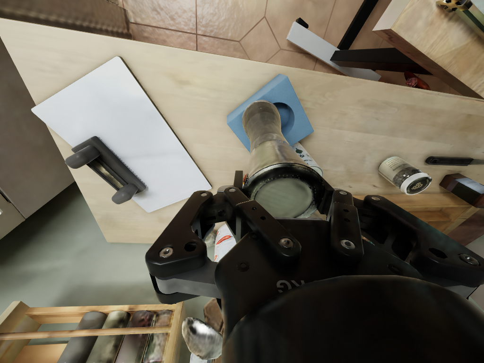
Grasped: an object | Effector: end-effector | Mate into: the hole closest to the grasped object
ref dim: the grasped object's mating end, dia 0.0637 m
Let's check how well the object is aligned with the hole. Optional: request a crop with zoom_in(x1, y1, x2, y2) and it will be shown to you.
zoom_in(190, 20, 370, 200)
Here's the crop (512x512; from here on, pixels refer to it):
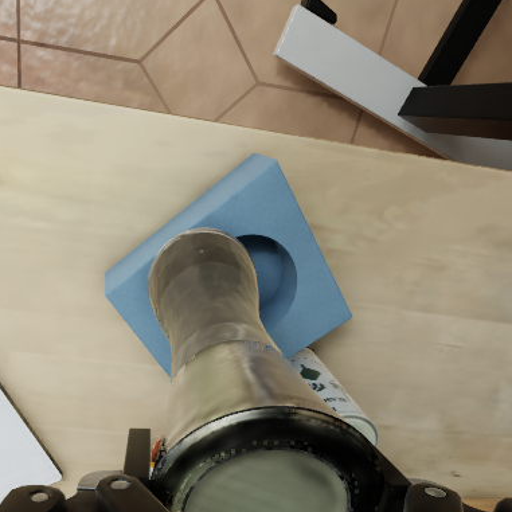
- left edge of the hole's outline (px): (194,291)
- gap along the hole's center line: 16 mm
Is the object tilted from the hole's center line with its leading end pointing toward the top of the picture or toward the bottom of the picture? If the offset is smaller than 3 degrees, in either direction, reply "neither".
neither
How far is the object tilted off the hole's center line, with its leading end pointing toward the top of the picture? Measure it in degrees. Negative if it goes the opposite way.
1
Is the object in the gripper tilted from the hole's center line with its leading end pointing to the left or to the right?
right
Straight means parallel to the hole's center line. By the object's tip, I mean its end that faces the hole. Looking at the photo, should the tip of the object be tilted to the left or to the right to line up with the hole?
To the left.
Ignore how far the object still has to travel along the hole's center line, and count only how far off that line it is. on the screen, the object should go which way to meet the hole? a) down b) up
a
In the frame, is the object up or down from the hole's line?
It's up from the line in the frame.
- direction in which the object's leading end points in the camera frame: [0.01, -0.60, 0.80]
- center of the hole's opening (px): (246,290)
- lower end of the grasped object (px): (201,286)
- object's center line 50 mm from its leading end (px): (209,318)
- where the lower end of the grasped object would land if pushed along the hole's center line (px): (197,278)
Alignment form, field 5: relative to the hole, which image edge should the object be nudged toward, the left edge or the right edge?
Right edge
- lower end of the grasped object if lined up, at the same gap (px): (252,298)
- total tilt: 4 degrees
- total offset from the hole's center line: 32 mm
